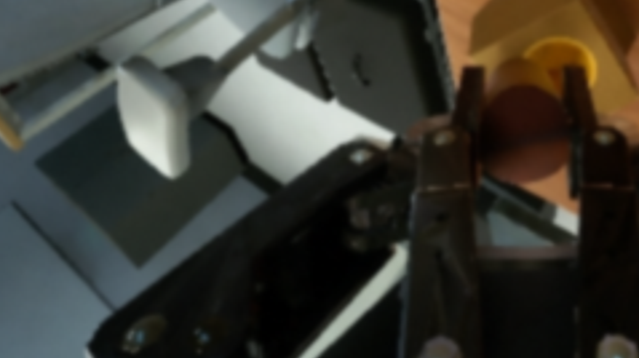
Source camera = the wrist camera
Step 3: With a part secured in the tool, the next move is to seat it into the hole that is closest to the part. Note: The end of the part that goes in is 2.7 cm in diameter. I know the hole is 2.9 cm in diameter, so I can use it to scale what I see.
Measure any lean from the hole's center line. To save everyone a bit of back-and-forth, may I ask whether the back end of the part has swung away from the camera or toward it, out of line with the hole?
Toward
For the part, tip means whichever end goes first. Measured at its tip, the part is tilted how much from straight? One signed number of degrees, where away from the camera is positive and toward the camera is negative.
+27°
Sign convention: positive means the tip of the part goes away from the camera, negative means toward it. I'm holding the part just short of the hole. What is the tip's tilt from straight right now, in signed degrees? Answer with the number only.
27
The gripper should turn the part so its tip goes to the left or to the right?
So the tip goes to the right.
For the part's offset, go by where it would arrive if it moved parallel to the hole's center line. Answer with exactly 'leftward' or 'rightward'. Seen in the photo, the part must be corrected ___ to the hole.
rightward
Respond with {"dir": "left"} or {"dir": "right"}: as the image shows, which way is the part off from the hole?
{"dir": "left"}
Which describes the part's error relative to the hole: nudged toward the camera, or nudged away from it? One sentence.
It's nudged away from the camera.
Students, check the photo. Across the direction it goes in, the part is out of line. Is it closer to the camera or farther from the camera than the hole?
Farther
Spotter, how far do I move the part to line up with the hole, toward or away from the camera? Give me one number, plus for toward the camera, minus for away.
+2.5 mm
